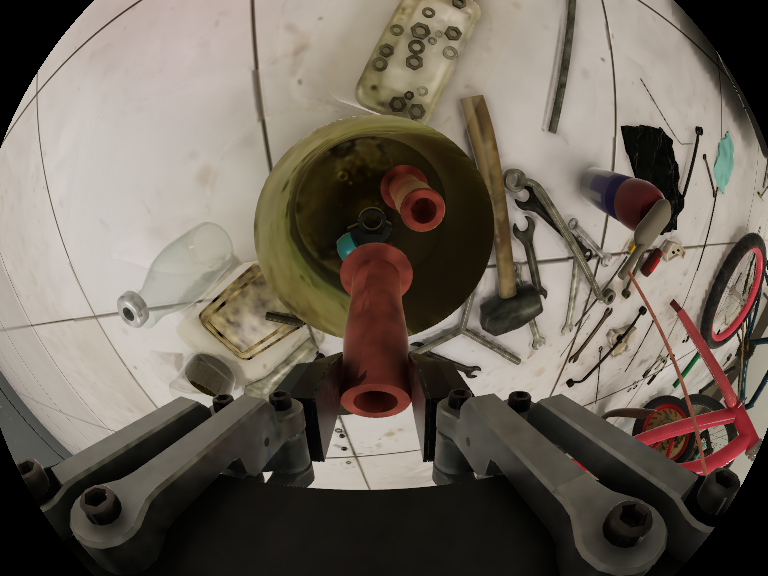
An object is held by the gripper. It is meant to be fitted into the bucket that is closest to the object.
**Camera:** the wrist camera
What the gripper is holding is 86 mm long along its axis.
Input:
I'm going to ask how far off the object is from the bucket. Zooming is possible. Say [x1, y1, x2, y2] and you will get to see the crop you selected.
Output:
[170, 80, 610, 520]
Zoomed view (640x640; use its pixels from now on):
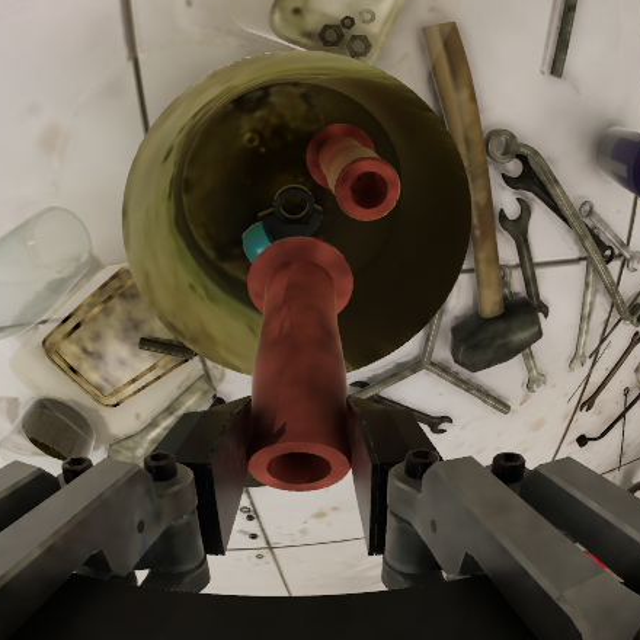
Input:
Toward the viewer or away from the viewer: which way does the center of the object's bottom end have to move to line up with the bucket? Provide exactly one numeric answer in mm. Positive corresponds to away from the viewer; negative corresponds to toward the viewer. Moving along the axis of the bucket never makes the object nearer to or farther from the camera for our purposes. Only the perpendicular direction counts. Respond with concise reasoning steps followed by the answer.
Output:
Leading end at [300, 281], bucket at [299, 238]
Gap along the axis ≈ 21.0 mm
Pushed straight in, it lands at [298, 260]
Its miss has a component of 21.8 px away from the viewer
Scale that way ≈ 2.04 px/mm
Offset = 21.8 / 2.04 = 10.7 mm
=> -10.7
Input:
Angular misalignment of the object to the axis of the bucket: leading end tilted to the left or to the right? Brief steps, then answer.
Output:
Leading end at [300, 281]
50 mm back along its center line: [299, 369]
If it were straight, that would be at [308, 355]
The difference has a component of 10.9 px to the left
At about 3.22 px/mm, that's 10.9 / 3.22 = 3.4 mm
Its back end leans asin(3.4 / 50) = 4° that way, so its leading end points to the right
=> right
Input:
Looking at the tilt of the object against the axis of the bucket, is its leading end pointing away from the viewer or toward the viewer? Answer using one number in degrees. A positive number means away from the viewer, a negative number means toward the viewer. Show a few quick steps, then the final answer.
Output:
Leading end at [300, 281]
50 mm back along its center line: [299, 369]
If it were straight, that would be at [308, 355]
The difference has a component of 14.2 px away from the viewer
At about 2.52 px/mm, that's 14.2 / 2.52 = 5.6 mm
Its back end leans asin(5.6 / 50) = 6° that way, so its leading end points toward the viewer
=> -6
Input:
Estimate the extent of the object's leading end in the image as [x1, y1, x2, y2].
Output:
[249, 236, 351, 321]
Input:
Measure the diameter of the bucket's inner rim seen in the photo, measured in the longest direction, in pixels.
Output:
345 px
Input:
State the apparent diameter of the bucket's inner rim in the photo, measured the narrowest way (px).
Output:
323 px
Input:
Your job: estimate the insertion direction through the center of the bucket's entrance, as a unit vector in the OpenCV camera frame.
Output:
[-0.07, -0.50, 0.87]
